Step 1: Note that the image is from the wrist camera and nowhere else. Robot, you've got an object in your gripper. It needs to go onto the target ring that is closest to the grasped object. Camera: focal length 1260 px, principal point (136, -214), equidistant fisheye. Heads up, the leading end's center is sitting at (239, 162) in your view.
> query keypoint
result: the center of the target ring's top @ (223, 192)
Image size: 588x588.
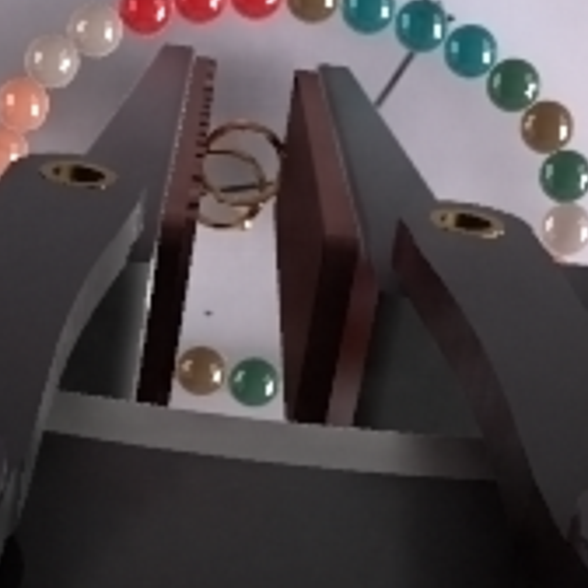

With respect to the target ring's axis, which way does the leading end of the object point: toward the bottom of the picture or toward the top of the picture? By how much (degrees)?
Unclear from this view: probably between 13.0° up and 25.0° down. I'd look again from closer, or from another side.
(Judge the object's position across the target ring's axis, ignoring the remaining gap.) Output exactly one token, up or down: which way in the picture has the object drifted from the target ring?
up
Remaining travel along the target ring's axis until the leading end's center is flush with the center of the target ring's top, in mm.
Can't tell exactly when looking along the axis: probably 0 to 10 mm. A look from the side would help.
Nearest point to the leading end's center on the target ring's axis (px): (220, 201)
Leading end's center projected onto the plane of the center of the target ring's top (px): (242, 154)
